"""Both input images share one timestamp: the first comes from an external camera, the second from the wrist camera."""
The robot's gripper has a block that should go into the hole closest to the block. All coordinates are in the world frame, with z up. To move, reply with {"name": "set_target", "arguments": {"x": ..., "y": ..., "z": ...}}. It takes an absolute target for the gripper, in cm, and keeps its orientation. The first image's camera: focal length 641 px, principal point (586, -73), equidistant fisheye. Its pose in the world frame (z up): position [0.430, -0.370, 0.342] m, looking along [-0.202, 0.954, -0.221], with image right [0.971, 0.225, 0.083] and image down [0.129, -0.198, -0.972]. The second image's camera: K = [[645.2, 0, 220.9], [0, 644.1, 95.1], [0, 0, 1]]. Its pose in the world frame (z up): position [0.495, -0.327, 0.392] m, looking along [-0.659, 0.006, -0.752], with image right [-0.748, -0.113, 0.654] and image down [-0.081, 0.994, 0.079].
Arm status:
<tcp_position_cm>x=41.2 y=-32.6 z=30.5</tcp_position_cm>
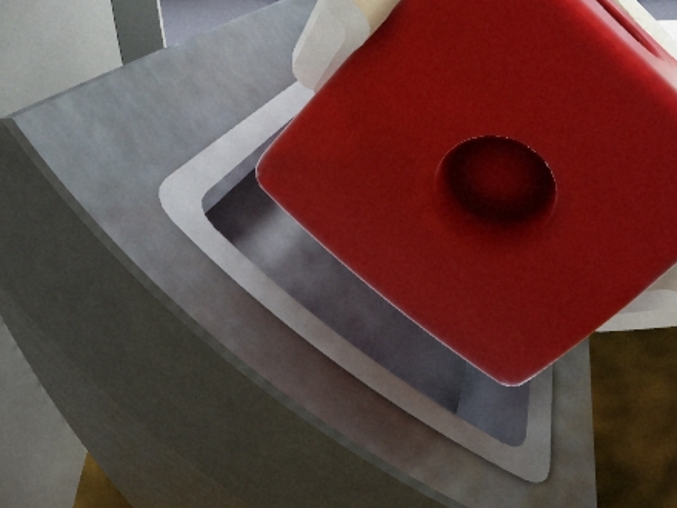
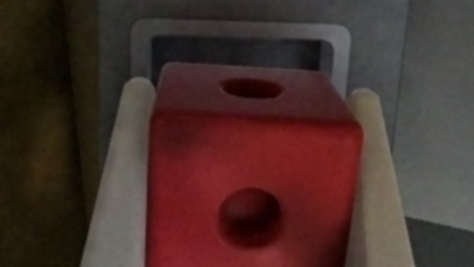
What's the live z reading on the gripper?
30.5

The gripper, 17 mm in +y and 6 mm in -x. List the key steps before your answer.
Now at x=41.2 y=-32.6 z=30.5
Move by x=-0.6 y=1.7 z=0.0
x: 41.2 - 0.6 = 40.6
y: -32.6 + 1.7 = -30.9
z: 30.5 + 0.0 = 30.5
Answer: {"name": "set_target", "arguments": {"x": 40.6, "y": -30.9, "z": 30.5}}

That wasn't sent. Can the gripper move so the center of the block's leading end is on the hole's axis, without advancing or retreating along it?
{"name": "set_target", "arguments": {"x": 41.3, "y": -32.9, "z": 30.5}}
